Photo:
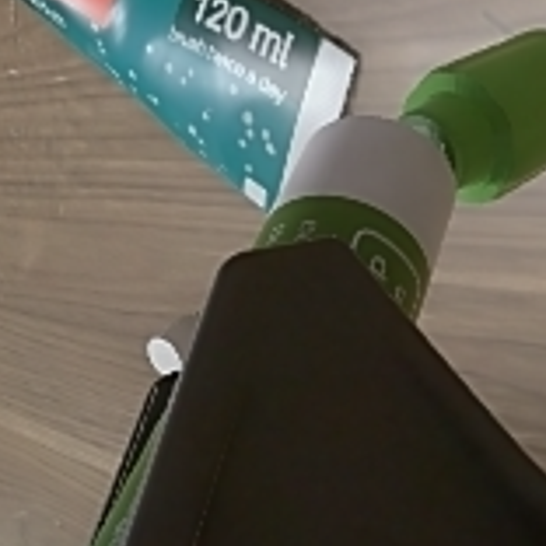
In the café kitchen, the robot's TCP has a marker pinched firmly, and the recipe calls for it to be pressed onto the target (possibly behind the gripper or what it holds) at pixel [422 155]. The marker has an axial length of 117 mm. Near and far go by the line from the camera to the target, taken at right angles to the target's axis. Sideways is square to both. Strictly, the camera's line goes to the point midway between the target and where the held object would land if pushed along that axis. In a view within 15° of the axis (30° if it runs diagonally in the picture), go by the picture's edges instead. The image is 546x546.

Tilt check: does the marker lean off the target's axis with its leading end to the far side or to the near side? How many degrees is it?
12° to the far side
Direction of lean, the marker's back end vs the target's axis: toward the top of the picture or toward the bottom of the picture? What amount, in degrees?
26° down
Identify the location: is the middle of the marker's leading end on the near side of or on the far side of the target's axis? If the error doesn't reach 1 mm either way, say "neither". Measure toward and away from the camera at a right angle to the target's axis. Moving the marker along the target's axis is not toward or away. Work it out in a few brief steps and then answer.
Leading end at (379, 177), target at (422, 155)
Gap along the axis ≈ 7.7 mm
Pushed straight on, it lands at (423, 156)
Its miss has a component of 0.6 px to the near side
Scale that way ≈ 6.56 px/mm
Offset = 0.6 / 6.56 = 0.1 mm
Answer: neither
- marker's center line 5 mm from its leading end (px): (367, 206)
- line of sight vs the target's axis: 43°
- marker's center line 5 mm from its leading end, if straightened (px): (348, 192)
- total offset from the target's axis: 0.2 mm
